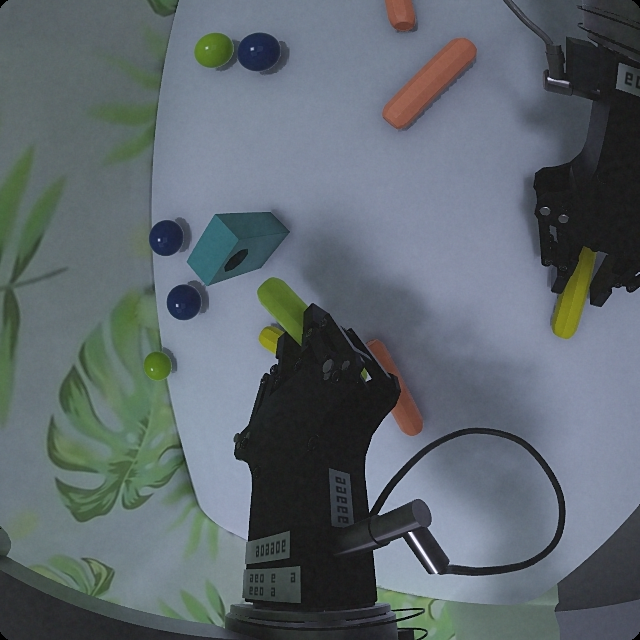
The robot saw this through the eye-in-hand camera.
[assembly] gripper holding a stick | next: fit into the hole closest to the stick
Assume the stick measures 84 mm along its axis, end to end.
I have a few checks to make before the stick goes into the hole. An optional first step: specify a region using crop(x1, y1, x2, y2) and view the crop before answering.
crop(190, 230, 340, 380)
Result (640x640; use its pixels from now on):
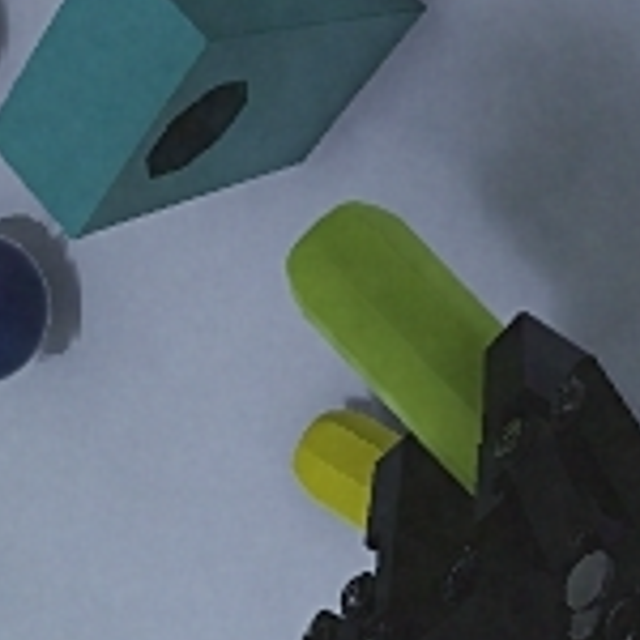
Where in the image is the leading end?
[319, 233]
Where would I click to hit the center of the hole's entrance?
[197, 129]
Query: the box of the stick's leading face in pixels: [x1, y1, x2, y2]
[279, 195, 358, 270]
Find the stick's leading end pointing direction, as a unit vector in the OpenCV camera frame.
[-0.69, -0.72, 0.02]
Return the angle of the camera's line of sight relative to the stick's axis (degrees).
77
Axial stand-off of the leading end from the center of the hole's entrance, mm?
26 mm
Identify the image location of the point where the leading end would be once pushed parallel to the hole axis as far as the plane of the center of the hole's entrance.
[206, 110]
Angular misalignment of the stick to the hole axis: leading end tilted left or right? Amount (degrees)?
1° left
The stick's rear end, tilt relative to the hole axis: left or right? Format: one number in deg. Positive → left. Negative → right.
-1
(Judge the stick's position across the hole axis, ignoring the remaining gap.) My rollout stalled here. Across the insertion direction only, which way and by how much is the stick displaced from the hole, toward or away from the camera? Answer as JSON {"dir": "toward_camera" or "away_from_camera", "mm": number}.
{"dir": "toward_camera", "mm": 4}
